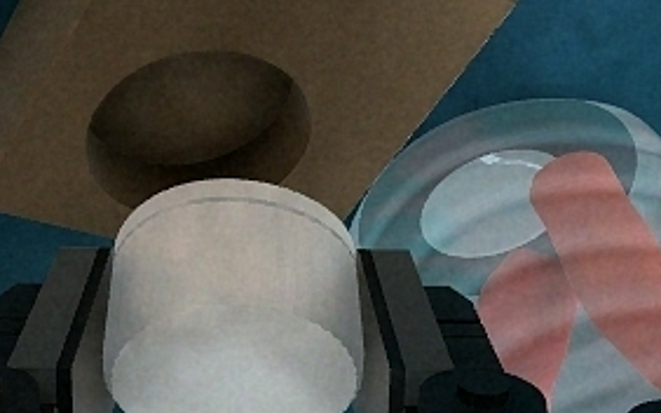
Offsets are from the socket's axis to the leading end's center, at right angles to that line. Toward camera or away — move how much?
2.3 mm toward the camera.
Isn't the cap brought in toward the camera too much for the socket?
No
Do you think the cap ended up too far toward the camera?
No
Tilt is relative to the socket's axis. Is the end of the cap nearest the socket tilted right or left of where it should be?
right
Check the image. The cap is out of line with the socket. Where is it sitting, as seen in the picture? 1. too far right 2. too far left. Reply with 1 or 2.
1
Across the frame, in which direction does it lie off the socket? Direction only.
right
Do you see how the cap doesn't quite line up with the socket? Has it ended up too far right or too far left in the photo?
It's ended up too far right.
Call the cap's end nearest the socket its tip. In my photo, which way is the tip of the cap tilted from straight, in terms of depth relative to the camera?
Away from the camera
